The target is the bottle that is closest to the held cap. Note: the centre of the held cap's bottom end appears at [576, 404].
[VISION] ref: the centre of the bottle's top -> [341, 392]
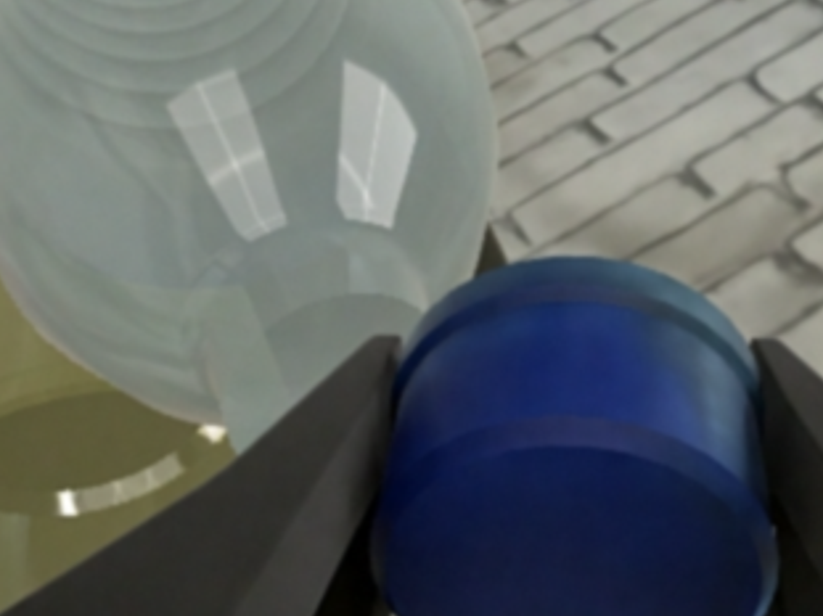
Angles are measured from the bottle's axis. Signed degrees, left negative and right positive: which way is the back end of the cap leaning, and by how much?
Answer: -25°
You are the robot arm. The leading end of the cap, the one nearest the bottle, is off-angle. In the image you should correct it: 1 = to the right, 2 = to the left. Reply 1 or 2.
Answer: 2
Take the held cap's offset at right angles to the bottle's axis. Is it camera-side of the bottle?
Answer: Yes.
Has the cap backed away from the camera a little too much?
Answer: No
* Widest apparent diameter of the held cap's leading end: 367 px
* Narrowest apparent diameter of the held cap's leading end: 274 px
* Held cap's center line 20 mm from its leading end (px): [571, 583]
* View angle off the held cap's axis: 44°
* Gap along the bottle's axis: 24 mm
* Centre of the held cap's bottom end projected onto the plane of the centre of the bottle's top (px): [490, 274]
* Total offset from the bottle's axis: 21 mm
